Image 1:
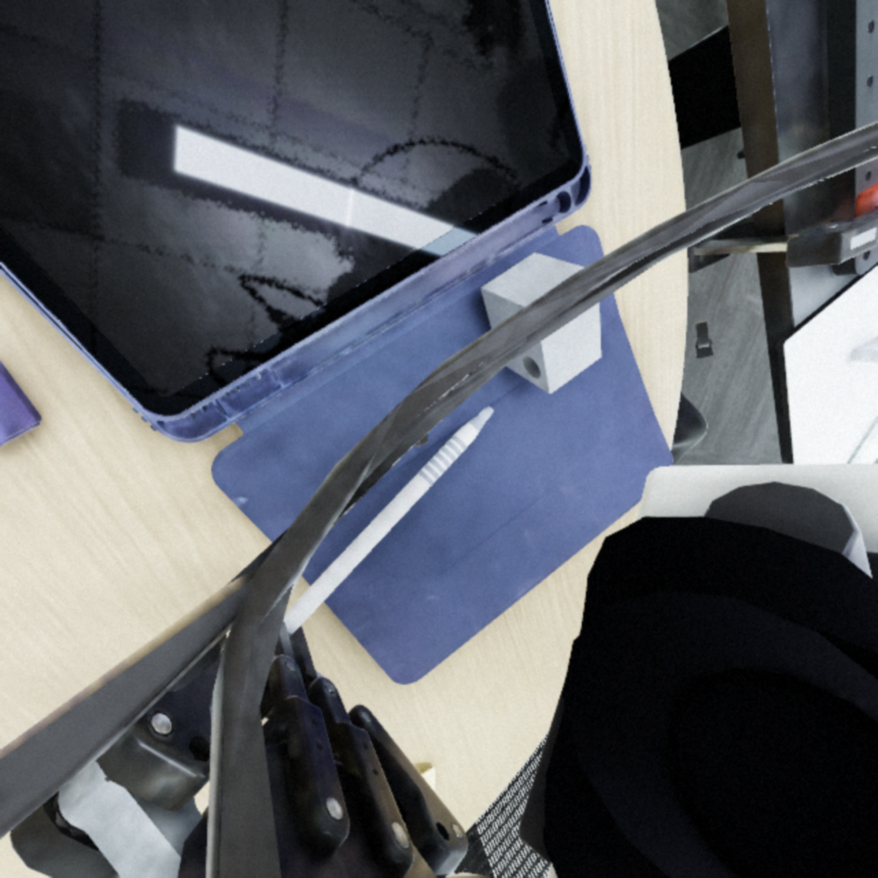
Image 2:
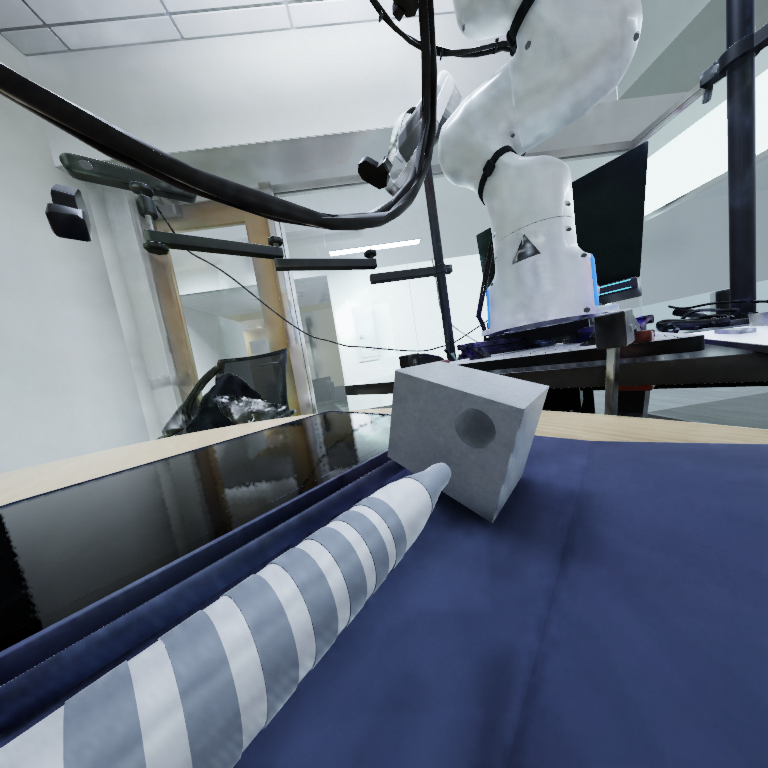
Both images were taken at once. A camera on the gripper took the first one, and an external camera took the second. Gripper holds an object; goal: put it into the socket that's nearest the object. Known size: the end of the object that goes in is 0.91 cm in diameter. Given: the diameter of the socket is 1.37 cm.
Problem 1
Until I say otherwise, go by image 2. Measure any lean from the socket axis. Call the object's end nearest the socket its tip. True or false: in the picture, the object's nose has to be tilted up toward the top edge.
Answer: True
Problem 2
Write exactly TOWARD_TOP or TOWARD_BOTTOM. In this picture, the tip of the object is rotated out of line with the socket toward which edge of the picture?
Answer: TOWARD_BOTTOM
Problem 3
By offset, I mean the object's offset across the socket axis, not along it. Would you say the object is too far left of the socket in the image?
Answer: No
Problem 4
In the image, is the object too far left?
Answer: No
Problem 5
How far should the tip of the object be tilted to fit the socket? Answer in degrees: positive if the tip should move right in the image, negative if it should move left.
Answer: +7°
